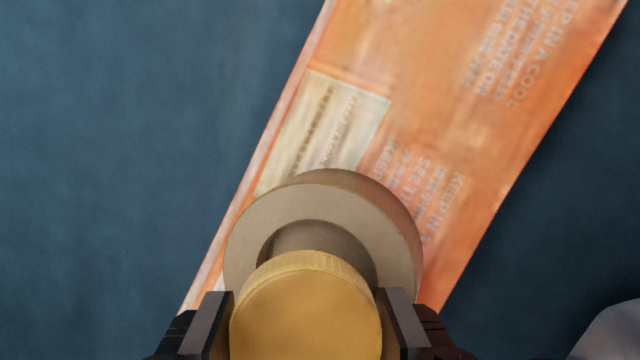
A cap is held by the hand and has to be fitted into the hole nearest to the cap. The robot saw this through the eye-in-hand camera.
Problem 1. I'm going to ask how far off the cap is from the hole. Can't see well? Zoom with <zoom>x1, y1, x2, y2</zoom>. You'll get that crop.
<zoom>180, 30, 510, 360</zoom>
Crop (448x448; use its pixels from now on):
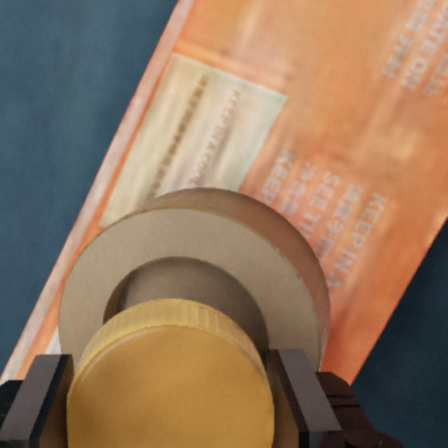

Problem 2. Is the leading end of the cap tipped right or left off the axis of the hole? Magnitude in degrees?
16° left
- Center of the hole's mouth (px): (183,340)
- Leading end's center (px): (170,391)
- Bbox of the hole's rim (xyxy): [102, 256, 268, 420]
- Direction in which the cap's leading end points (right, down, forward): [-0.01, -0.13, 0.99]
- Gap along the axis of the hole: 27.9 mm
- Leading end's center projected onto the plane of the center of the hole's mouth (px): (203,343)
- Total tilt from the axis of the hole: 16°
